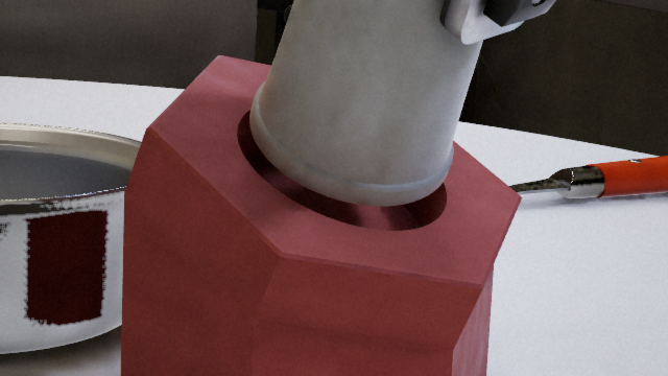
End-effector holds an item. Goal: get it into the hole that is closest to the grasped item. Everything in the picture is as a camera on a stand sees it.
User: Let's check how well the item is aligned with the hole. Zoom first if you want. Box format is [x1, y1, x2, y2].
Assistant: [200, 0, 570, 370]
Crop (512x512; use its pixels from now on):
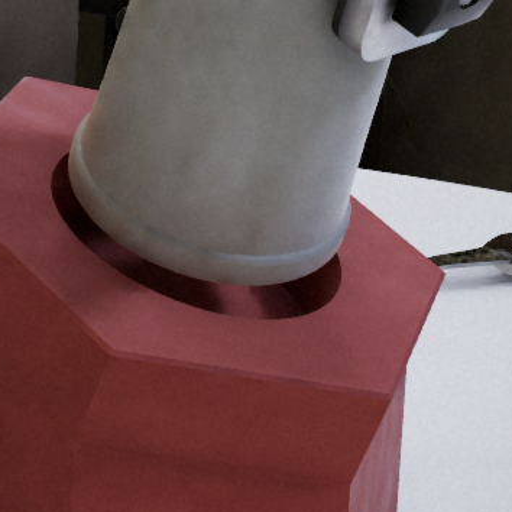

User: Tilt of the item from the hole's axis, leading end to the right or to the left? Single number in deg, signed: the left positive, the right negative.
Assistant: -4

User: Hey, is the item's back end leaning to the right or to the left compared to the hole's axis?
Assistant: left
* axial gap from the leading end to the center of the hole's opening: 4.3 mm
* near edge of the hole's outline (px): (168, 297)
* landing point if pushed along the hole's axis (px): (196, 221)

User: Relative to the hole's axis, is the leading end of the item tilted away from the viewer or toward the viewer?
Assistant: away

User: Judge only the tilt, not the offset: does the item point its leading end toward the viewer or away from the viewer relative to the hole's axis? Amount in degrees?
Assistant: away, 6°
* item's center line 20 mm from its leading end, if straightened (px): (249, 92)
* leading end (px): (205, 199)

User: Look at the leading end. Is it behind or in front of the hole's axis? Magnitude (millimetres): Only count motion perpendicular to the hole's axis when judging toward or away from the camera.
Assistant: behind, 1.0 mm
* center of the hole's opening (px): (197, 225)
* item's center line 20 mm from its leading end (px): (239, 95)
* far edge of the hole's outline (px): (224, 161)
